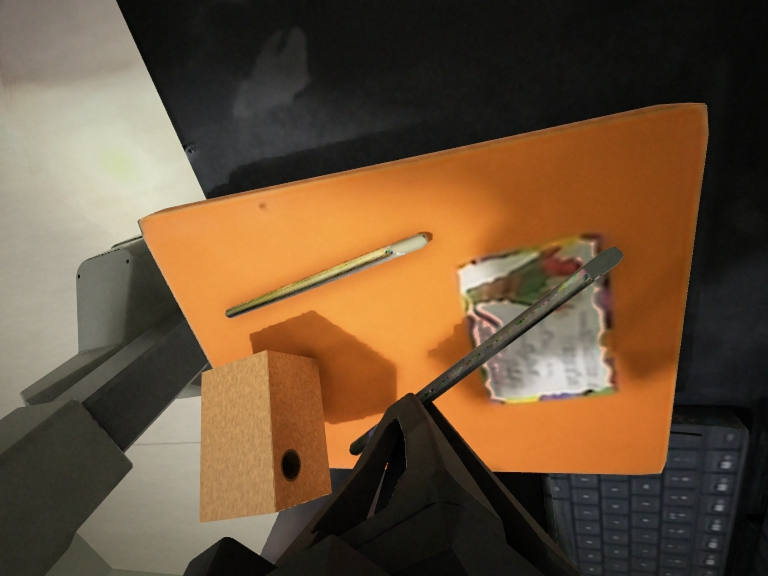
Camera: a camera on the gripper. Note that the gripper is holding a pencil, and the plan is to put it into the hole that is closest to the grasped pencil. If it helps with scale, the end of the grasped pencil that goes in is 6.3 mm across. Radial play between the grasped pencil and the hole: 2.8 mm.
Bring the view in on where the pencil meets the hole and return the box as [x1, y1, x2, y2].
[250, 400, 390, 540]
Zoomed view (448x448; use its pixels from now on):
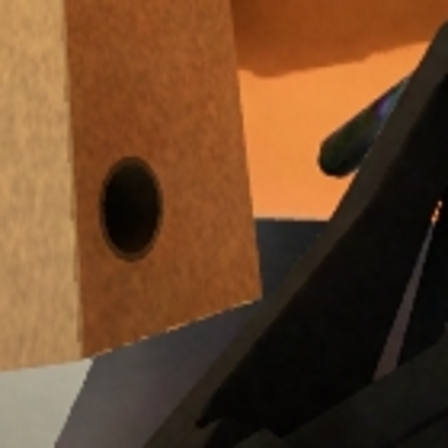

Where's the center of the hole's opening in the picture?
(132, 208)

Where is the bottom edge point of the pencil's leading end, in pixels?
(333, 183)

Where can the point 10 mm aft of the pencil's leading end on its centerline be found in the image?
(376, 127)

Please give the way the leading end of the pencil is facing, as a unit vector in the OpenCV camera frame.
[-0.72, 0.64, 0.27]

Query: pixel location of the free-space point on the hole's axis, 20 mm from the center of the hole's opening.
(244, 186)

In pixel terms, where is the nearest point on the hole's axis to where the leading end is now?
(307, 174)

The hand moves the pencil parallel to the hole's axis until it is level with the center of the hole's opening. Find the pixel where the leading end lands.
(154, 198)

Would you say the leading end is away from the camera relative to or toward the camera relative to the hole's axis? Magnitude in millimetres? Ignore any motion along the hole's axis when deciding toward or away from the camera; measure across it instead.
away, 5.0 mm

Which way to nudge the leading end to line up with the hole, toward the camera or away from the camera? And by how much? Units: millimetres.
toward, 5.0 mm
